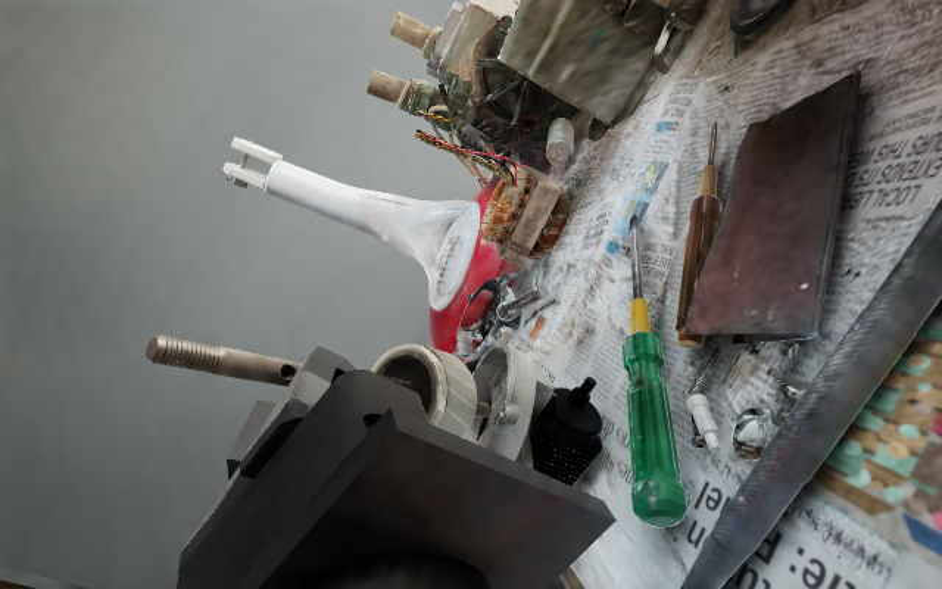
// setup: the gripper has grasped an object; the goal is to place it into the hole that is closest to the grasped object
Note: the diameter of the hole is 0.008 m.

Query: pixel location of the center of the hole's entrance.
(497, 419)

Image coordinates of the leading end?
(484, 410)

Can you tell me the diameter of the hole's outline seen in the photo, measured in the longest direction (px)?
16 px

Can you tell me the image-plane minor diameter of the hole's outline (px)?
5 px

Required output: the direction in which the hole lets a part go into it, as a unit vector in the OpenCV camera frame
[0.91, 0.37, 0.20]

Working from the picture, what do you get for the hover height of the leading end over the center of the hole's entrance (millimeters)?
7.9 mm

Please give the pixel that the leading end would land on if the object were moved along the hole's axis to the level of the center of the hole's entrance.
(498, 415)

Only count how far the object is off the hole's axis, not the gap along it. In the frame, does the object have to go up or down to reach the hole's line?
It has to go down in the frame.

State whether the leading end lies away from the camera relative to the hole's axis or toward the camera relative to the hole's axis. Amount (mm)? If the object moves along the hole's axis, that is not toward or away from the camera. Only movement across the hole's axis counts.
Unclear from this view: somewhere between 4.0 mm toward and 7.0 mm away. I'd look again from closer, or from another side.

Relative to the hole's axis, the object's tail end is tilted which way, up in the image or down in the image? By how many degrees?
Down, 4.9°

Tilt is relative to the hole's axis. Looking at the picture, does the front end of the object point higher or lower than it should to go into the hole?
higher

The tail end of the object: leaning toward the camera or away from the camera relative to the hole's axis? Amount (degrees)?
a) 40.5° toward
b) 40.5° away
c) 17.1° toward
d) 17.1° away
a
